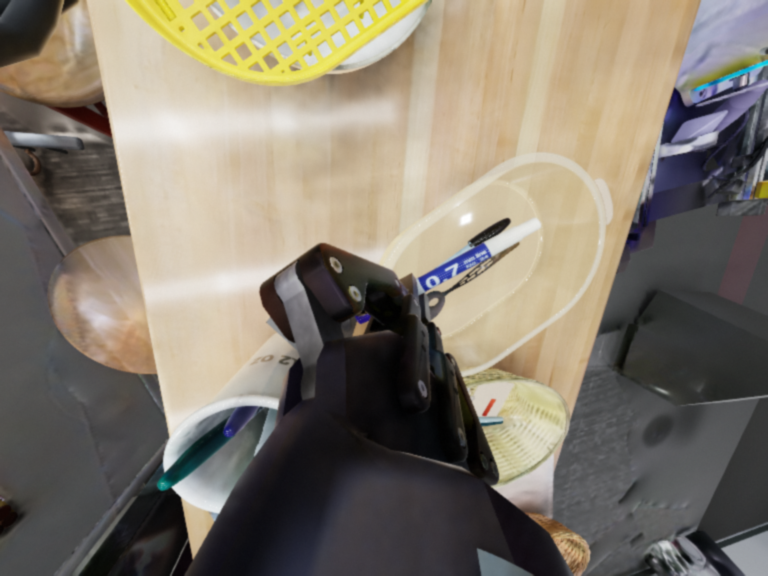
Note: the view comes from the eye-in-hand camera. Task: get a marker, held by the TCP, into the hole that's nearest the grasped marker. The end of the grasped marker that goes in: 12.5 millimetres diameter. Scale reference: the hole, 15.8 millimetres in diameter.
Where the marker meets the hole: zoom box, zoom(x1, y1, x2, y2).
zoom(300, 270, 400, 370)
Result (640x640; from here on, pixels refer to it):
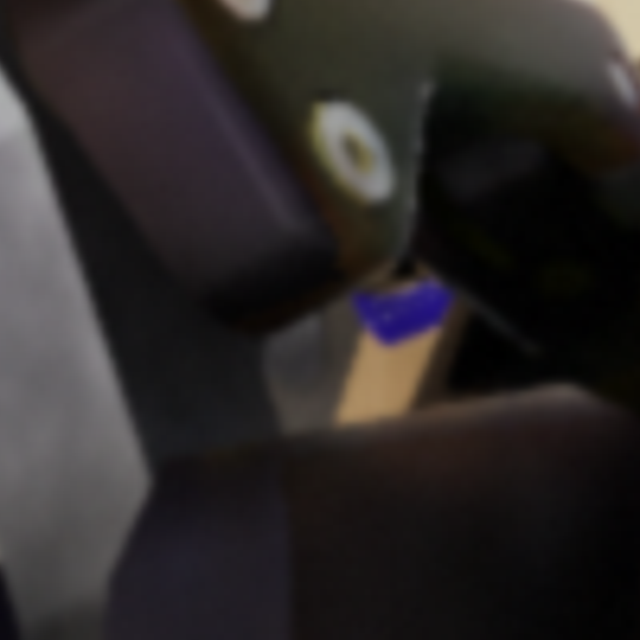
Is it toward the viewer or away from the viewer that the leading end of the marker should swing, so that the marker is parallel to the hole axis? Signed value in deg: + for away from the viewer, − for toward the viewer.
4
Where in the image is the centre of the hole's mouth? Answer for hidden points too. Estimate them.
(282, 321)
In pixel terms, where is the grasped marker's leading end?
(376, 310)
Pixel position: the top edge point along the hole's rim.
(256, 265)
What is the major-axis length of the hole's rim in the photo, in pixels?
123
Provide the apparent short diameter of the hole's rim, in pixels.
70
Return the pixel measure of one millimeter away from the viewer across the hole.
4.4
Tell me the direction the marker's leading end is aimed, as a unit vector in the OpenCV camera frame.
[-0.83, 0.47, 0.29]
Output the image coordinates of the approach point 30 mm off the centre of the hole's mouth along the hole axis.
(473, 227)
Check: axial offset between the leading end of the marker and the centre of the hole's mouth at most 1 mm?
No
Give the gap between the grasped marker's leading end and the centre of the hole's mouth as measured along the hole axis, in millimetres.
14
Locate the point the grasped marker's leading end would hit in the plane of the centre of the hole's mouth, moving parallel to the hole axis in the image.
(287, 354)
